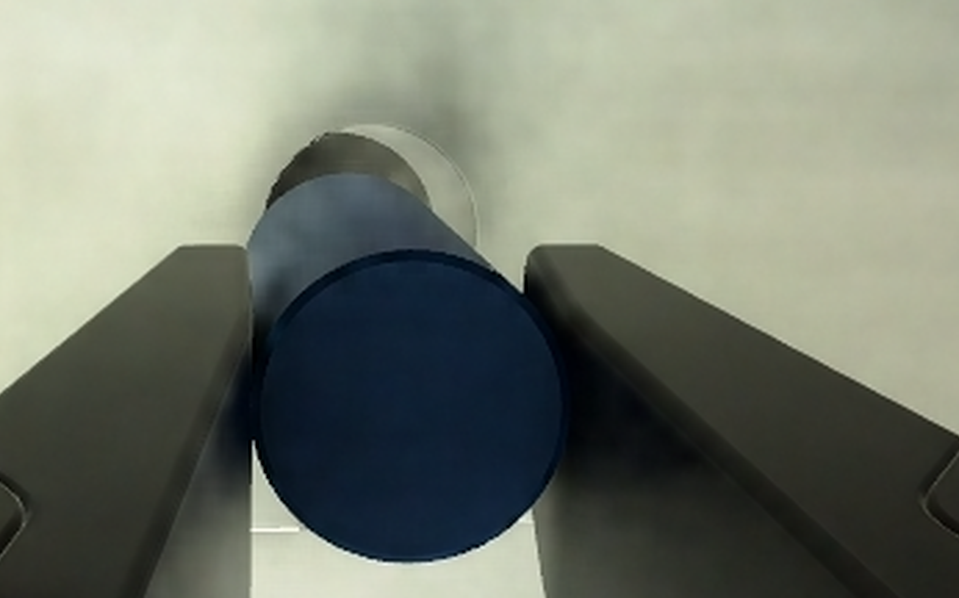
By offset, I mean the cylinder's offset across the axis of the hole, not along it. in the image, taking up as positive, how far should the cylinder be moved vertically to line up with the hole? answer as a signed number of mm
+4 mm
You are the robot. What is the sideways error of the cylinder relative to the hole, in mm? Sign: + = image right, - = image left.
-3 mm
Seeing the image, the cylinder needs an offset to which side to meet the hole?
The right
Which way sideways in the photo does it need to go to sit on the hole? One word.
right
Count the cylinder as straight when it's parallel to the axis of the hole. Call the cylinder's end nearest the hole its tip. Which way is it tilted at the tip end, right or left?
right
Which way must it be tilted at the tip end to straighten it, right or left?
left
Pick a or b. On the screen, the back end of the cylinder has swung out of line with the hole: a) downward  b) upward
a
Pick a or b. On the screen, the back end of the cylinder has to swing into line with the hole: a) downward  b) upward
b
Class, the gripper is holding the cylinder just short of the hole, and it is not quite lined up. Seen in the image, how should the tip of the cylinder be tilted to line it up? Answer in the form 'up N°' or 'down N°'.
down 5.8°
